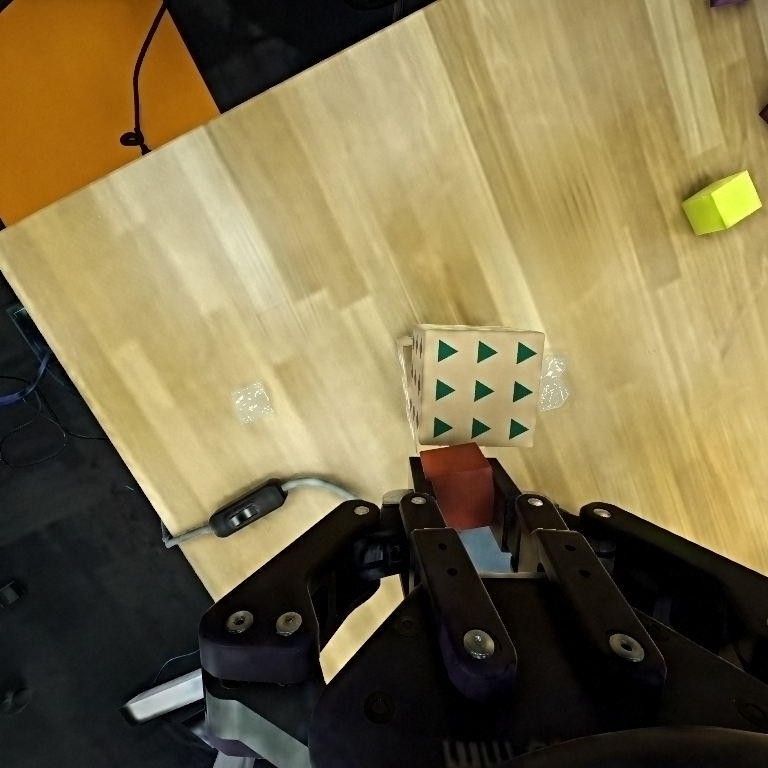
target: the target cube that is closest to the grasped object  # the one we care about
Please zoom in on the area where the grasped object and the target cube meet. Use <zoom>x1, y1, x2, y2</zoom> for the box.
<zoom>230, 280, 660, 710</zoom>
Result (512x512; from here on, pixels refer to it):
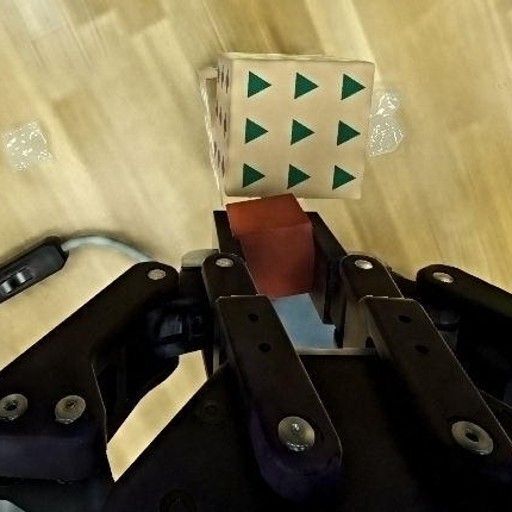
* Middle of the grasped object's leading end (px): (263, 228)
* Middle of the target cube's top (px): (299, 132)
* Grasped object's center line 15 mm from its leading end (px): (271, 247)
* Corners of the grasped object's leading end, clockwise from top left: (225, 203), (292, 192), (300, 252), (235, 263)
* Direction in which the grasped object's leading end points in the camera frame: [0.00, -0.23, 0.97]
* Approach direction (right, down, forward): [-0.02, -0.20, 0.98]
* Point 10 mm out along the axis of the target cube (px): (307, 138)
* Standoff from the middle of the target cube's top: 7 mm
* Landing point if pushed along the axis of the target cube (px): (260, 220)
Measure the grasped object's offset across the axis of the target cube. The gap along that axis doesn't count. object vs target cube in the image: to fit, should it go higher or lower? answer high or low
high
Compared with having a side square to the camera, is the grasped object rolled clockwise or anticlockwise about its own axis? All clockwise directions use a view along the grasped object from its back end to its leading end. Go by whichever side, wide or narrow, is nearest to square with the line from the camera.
Clockwise
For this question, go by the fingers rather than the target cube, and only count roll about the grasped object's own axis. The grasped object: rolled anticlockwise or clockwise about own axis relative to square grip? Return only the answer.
Anticlockwise
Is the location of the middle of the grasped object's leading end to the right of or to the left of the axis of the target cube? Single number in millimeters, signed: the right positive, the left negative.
-14
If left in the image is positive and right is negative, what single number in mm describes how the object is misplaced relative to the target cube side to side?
+14 mm
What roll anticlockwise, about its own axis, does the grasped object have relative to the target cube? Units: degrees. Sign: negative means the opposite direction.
12
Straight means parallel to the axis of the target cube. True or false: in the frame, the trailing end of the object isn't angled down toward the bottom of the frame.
False
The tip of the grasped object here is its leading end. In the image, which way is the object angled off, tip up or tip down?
Tip up
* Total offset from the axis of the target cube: 38 mm
